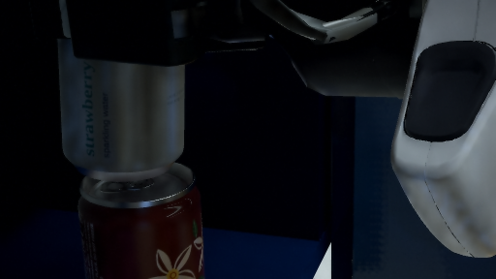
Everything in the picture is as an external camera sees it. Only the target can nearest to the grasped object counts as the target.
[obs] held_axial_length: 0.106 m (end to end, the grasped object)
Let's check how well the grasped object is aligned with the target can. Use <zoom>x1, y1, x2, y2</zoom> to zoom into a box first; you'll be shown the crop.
<zoom>0, 39, 240, 279</zoom>
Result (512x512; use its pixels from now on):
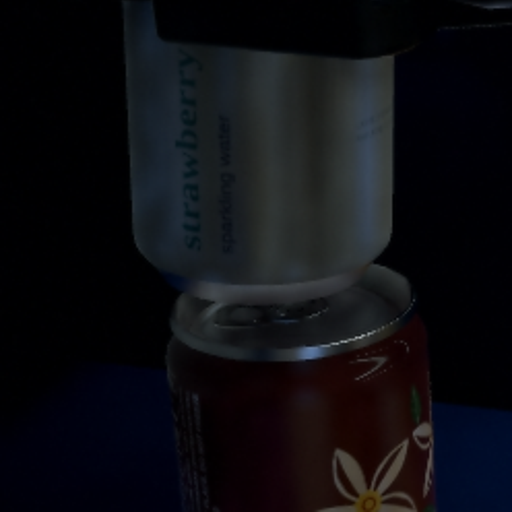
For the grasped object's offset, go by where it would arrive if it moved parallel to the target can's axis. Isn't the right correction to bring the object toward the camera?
Yes
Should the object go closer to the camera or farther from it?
Closer
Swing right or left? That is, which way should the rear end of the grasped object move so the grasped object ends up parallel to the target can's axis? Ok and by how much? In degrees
left, 4°
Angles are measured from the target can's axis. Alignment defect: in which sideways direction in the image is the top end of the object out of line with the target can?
Right
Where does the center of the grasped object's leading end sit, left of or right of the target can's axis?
left
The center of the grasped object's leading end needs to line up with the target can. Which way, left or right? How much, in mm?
right, 6 mm
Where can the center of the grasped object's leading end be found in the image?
(264,267)
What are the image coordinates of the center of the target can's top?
(294,299)
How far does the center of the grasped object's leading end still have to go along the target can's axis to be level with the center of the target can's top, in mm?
3 mm
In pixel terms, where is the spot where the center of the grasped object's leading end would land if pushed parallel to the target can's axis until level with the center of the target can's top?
(265,277)
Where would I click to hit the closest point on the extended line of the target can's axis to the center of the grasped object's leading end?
(293,289)
